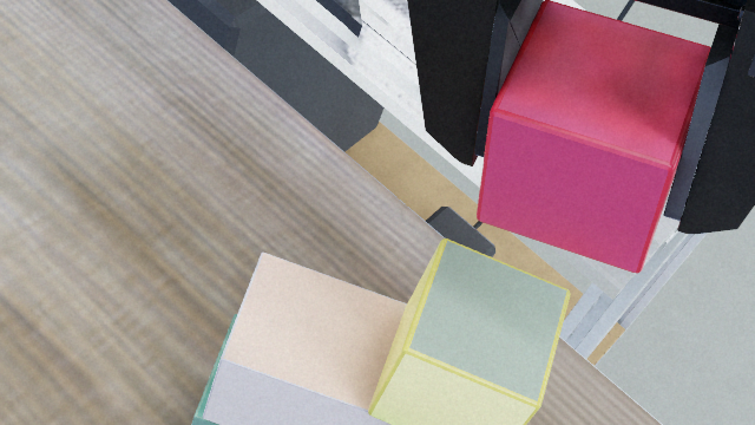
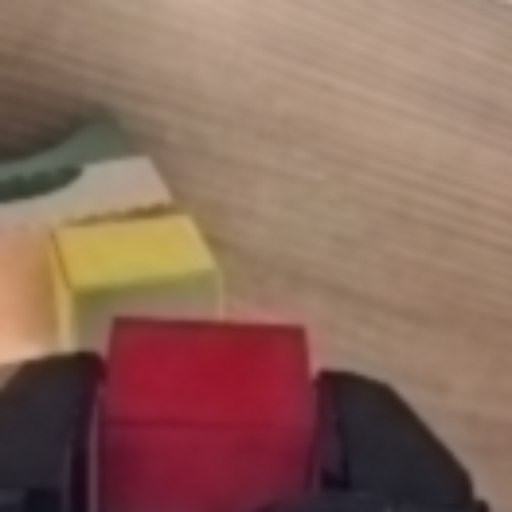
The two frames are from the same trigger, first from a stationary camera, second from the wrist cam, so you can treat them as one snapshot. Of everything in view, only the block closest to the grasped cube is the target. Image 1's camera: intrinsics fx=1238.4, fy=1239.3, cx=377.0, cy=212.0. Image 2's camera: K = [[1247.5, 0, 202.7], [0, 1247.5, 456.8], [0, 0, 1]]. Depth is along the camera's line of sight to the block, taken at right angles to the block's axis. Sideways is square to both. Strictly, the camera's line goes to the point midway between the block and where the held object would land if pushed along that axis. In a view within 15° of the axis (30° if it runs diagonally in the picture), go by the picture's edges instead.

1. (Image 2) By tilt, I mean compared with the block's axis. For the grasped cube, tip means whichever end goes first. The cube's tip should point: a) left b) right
a

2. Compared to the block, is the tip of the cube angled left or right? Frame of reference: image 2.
Right.

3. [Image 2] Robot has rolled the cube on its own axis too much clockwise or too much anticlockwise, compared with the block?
clockwise

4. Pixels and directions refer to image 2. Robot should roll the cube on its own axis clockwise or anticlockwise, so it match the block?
anticlockwise

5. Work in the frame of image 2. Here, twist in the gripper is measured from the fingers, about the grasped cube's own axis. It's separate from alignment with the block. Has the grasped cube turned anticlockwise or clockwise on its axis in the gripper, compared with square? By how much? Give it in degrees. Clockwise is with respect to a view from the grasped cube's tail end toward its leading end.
0°

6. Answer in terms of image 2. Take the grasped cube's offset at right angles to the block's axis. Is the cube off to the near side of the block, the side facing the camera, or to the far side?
near

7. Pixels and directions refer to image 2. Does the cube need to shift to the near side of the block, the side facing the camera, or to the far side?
far

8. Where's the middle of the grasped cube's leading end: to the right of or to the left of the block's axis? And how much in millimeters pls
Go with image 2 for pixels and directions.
Right, 5.7 mm

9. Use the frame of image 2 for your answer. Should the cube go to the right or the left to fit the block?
It should go to the left.
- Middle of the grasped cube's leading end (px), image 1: (579, 190)
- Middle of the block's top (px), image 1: (490, 318)
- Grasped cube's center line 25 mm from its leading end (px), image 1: (601, 98)
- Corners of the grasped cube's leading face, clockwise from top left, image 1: (524, 111), (679, 160), (639, 277), (474, 221)
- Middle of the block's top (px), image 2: (150, 351)
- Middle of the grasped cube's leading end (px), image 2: (204, 395)
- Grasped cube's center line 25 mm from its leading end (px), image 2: (203, 486)
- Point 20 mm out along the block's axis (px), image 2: (171, 402)
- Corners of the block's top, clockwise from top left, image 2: (65, 288), (224, 269), (228, 408), (80, 429)
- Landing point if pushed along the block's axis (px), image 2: (163, 304)
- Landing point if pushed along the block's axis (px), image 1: (515, 288)
